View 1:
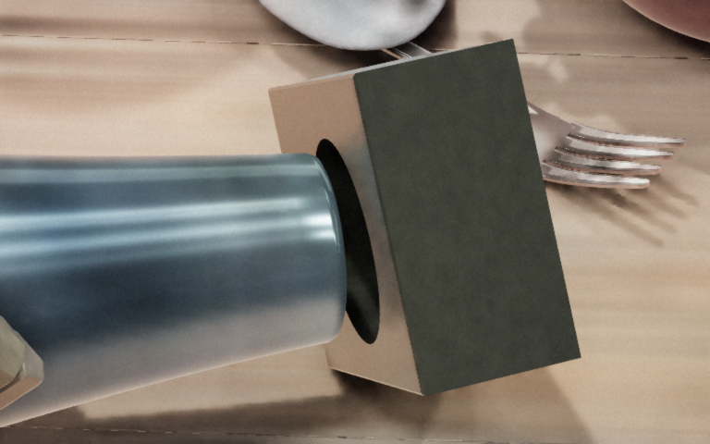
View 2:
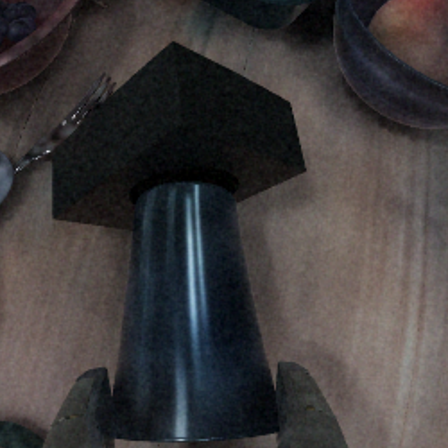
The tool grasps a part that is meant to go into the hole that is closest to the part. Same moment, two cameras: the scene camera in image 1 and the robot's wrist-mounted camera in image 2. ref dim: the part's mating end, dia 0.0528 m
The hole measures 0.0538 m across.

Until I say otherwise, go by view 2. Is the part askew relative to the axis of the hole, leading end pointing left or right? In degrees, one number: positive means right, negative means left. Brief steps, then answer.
Leading end at [185, 202]
50 mm back along its center line: [188, 305]
If it were straight, that would be at [198, 305]
The difference has a component of 9.6 px left
At about 2.24 px/mm, that's 9.6 / 2.24 = 4.3 mm
Its rear end leans asin(4.3 / 50) = 5° that way, so its leading end points right
So: +5
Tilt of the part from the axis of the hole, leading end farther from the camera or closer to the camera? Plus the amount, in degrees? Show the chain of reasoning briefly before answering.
If it were straight, the part would be seen about 69° from end-on
It's seen about 65° from end-on
Its rear end leans 69 - 65 = 4° closer to the camera, so its leading end points farther from the camera
So: 4° farther
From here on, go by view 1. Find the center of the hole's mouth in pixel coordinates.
[346, 241]
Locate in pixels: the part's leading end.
[326, 246]
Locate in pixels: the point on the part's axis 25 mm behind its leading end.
[230, 258]
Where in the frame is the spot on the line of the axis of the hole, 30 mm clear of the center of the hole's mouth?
[233, 268]
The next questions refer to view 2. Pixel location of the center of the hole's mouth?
[184, 192]
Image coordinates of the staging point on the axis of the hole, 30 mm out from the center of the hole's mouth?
[191, 251]
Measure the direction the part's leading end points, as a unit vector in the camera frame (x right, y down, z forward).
[-0.05, -0.95, 0.32]
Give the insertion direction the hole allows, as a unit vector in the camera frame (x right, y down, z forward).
[-0.13, -0.96, 0.25]
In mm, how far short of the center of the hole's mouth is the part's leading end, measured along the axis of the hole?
5.3 mm
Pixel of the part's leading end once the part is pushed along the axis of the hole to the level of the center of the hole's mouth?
[184, 191]
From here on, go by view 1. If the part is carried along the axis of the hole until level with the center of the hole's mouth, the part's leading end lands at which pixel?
[346, 241]
